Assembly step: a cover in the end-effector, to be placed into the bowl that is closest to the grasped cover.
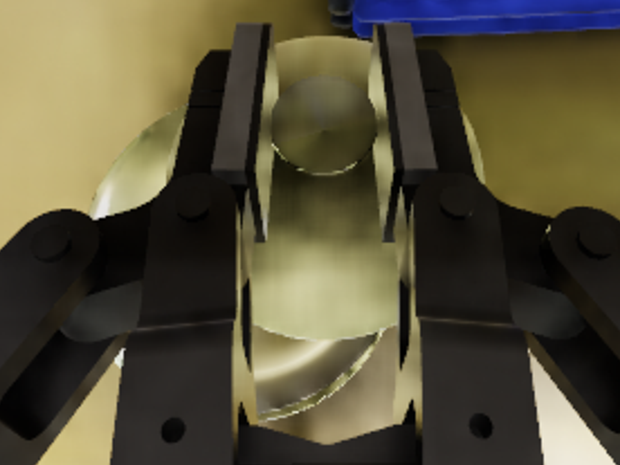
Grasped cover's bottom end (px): [325, 173]
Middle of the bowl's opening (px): [240, 235]
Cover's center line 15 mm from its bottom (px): [324, 149]
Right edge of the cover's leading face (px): [483, 172]
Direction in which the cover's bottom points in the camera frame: [0.00, 0.41, 0.91]
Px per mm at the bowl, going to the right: 3.6
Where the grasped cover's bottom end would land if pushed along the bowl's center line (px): [327, 206]
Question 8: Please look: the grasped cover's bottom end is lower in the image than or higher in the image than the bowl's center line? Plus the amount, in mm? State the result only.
8.3 mm higher
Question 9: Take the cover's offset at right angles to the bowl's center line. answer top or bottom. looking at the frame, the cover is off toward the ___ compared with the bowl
top
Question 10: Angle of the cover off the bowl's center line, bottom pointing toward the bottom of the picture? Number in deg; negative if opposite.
1.0
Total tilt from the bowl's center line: 1.2°
